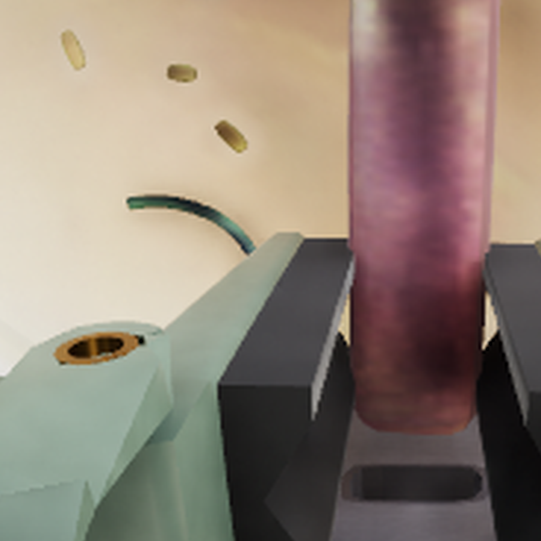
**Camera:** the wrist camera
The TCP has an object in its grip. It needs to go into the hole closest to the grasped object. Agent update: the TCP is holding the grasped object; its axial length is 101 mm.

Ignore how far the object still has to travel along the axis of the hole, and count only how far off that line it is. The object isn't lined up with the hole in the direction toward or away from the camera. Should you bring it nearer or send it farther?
Nearer
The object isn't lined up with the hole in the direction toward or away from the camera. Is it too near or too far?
Too far
